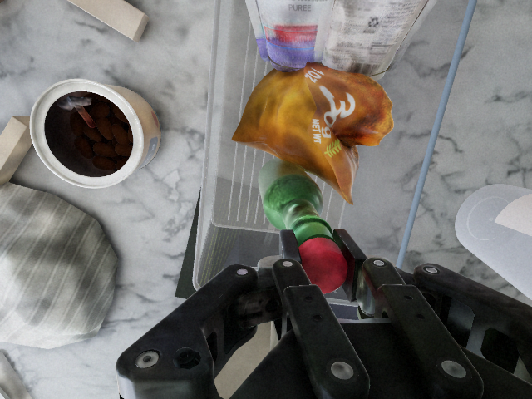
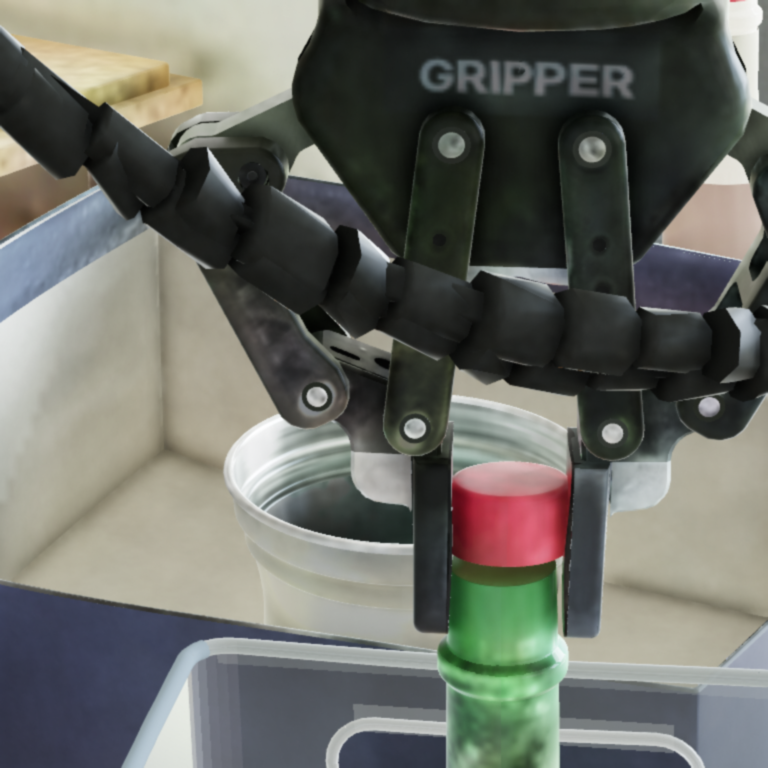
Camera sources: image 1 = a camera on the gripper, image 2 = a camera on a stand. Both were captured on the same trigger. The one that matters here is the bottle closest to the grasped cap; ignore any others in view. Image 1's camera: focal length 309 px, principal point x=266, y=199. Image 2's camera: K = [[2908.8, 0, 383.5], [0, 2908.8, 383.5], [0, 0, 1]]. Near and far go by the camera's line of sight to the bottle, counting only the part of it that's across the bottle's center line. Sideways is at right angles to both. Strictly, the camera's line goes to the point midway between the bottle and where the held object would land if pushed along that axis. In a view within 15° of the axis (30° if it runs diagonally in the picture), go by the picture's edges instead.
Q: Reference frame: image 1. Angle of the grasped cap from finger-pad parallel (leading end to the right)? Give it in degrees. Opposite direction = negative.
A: -1
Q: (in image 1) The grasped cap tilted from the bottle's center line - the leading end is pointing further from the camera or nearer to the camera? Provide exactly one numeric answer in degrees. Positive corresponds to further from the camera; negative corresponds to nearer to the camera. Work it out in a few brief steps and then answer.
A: If it were straight, the grasped cap would be seen about 30° from end-on
It's seen about 34° from end-on
Its back end leans 34 - 30 = 4° further from the camera, so its leading end points nearer to the camera
So: -4
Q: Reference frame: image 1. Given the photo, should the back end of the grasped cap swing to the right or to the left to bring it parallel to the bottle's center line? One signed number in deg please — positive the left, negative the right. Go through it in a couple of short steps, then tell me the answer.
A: Leading end at x=317, y=258
10 mm back along its center line: x=321, y=269
If it were straight, that would be at x=322, y=268
The difference has a component of 0.9 px to the left
At about 2.12 px/mm, that's 0.9 / 2.12 = 0.4 mm
Its back end leans asin(0.4 / 10) = 2° that way, so its leading end points to the right
So: -2
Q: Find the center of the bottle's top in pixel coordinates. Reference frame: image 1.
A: x=318, y=253
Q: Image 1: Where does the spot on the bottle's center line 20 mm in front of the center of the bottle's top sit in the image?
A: x=328, y=273
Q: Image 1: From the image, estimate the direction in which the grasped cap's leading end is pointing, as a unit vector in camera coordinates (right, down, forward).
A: [-0.06, -0.35, 0.93]
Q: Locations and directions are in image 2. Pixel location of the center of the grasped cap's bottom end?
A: x=508, y=546
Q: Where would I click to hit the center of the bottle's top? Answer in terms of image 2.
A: x=502, y=563
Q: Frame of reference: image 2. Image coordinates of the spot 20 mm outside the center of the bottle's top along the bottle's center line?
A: x=502, y=469
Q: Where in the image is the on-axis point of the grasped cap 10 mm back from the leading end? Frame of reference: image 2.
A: x=508, y=497
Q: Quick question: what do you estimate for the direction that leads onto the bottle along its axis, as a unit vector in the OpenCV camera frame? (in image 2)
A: [0.02, 0.93, 0.36]
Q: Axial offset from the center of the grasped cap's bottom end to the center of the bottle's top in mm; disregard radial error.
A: 3.2 mm
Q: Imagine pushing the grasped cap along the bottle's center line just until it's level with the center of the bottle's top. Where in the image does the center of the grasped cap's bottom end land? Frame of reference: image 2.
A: x=508, y=561
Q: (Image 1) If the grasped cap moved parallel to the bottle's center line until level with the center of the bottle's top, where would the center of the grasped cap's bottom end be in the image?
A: x=315, y=255
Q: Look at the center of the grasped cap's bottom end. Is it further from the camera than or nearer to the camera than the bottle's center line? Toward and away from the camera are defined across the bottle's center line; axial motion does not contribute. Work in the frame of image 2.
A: Further
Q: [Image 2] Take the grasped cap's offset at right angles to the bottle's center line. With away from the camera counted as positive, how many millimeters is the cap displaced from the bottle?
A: 1.2 mm
